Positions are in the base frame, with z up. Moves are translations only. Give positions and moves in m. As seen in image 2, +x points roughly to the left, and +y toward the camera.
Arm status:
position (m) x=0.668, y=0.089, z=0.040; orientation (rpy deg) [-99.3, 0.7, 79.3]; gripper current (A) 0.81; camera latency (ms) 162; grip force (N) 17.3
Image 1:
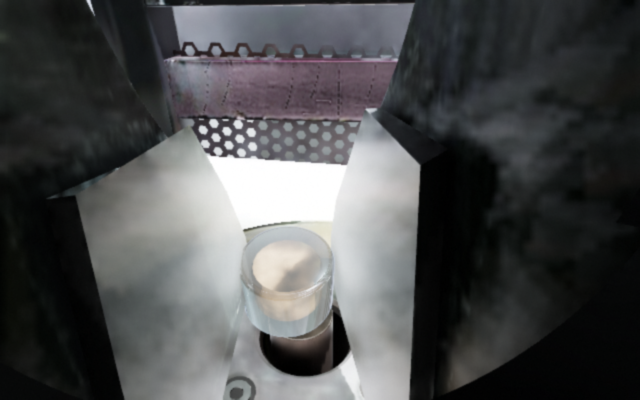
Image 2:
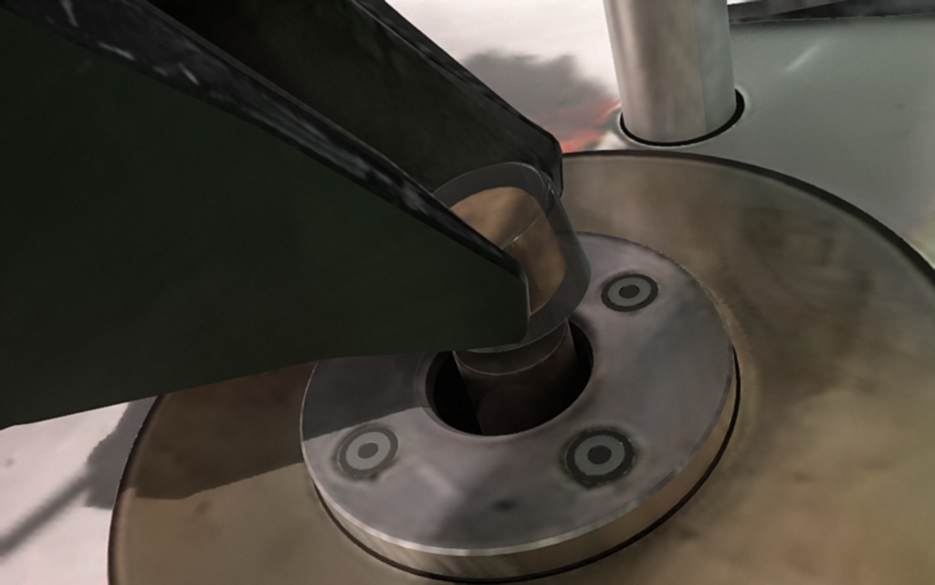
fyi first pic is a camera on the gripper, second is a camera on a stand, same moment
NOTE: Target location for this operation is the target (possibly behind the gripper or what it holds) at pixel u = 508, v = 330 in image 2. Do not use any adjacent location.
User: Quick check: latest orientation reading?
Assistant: [-99.3, 0.7, 79.3]
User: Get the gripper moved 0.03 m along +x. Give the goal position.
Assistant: x=0.698, y=0.089, z=0.040
